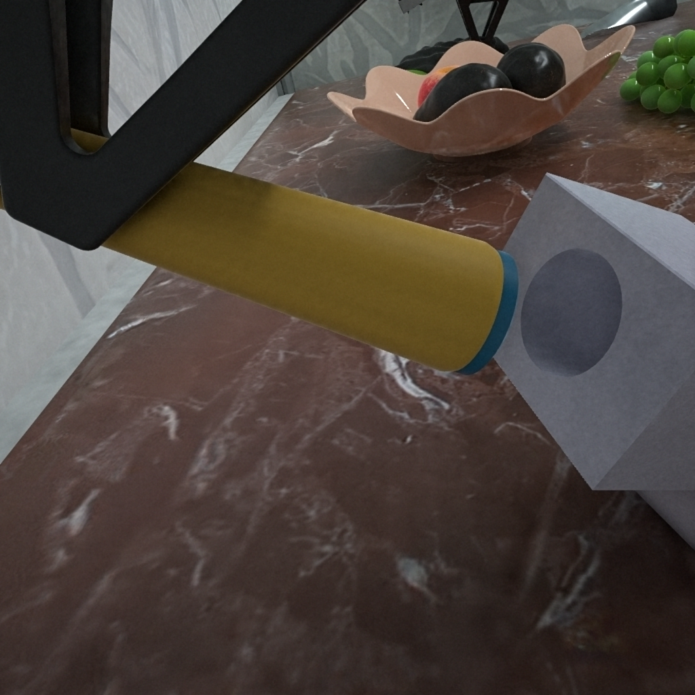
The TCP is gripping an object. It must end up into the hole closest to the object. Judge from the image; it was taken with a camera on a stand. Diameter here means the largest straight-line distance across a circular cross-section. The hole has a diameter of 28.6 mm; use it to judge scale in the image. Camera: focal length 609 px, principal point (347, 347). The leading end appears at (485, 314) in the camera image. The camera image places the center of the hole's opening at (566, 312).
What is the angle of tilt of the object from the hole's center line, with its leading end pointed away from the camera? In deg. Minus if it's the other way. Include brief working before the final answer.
If it were straight, the object would be seen about 51° from end-on
It's seen about 65° from end-on
Its rear end leans 65 - 51 = 14° farther from the camera, so its leading end points closer to the camera
Final answer: -14
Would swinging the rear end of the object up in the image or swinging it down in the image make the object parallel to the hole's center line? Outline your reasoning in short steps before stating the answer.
Leading end at (485, 314)
50 mm back along its center line: (250, 239)
If it were straight, that would be at (254, 276)
The difference has a component of 36.7 px up in the image
At about 5.66 px/mm, that's 36.7 / 5.66 = 6.5 mm
Its rear end leans asin(6.5 / 50) = 7° that way, so its leading end points down in the image
Final answer: Down
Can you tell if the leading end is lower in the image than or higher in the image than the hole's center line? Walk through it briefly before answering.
Leading end at (485, 314), hole at (566, 312)
Gap along the axis ≈ 21.5 mm
Pushed straight in, it lands at (561, 327)
Its miss has a component of 15.2 px down in the image
Scale that way ≈ 4.54 px/mm
Offset = 15.2 / 4.54 = 3.3 mm
Final answer: Lower
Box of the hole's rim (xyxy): [520, 248, 621, 377]
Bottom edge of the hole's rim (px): (553, 376)
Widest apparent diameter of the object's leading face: 129 px
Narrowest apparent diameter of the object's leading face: 56 px
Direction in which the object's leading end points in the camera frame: [0.93, 0.27, 0.24]
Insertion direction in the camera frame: [0.89, 0.11, 0.45]
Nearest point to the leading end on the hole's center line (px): (490, 299)
